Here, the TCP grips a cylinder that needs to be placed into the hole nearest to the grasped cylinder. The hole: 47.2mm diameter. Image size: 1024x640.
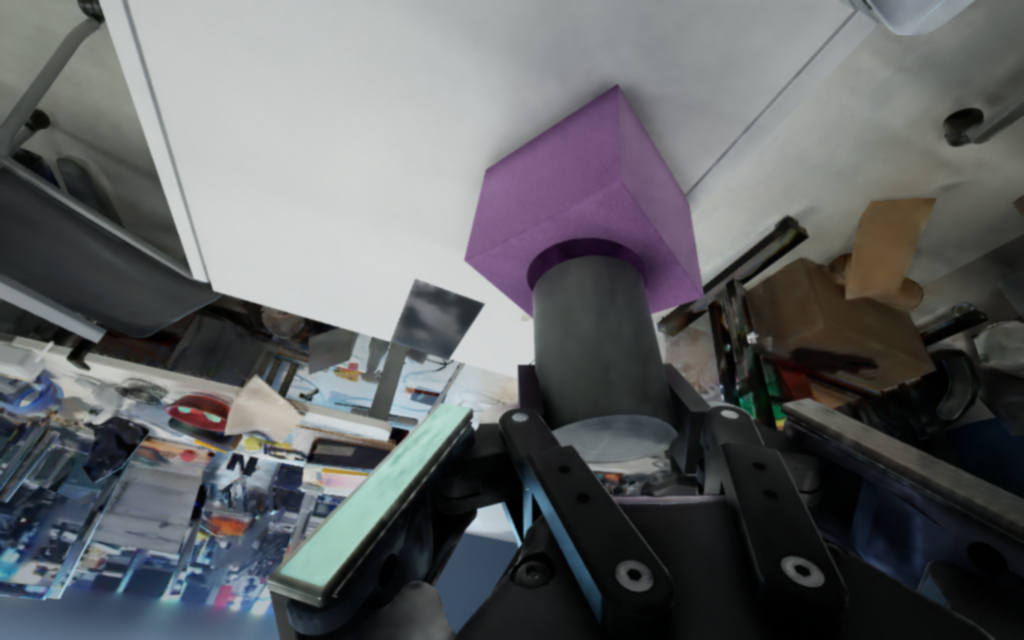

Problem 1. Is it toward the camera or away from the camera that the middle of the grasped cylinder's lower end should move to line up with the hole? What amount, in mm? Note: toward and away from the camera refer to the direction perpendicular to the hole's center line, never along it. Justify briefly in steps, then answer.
Leading end at (587, 292), hole at (586, 281)
Gap along the axis ≈ 3.4 mm
Pushed straight in, it lands at (587, 285)
Its miss has a component of 4.4 px away from the camera
Scale that way ≈ 1.61 px/mm
Offset = 4.4 / 1.61 = 2.7 mm
Answer: Toward, 2.7 mm
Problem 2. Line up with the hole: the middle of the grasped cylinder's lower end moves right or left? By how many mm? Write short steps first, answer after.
Leading end at (587, 292), hole at (586, 281)
Gap along the axis ≈ 3.4 mm
Pushed straight in, it lands at (587, 285)
Its miss has a component of 1.1 px right
Scale that way ≈ 2.52 px/mm
Offset = 1.1 / 2.52 = 0.4 mm
Answer: Left, 0.4 mm
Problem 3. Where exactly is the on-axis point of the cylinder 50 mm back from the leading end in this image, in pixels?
(603, 407)
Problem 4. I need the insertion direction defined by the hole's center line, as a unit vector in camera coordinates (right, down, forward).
[0.12, -0.81, 0.57]
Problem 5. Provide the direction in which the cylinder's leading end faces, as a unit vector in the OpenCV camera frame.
[-0.01, -0.81, 0.58]
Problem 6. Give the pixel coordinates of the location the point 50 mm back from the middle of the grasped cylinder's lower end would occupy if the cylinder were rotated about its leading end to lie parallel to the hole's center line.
(584, 407)
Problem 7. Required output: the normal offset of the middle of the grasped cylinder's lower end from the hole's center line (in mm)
2.8 mm
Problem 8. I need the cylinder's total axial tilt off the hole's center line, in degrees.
7°
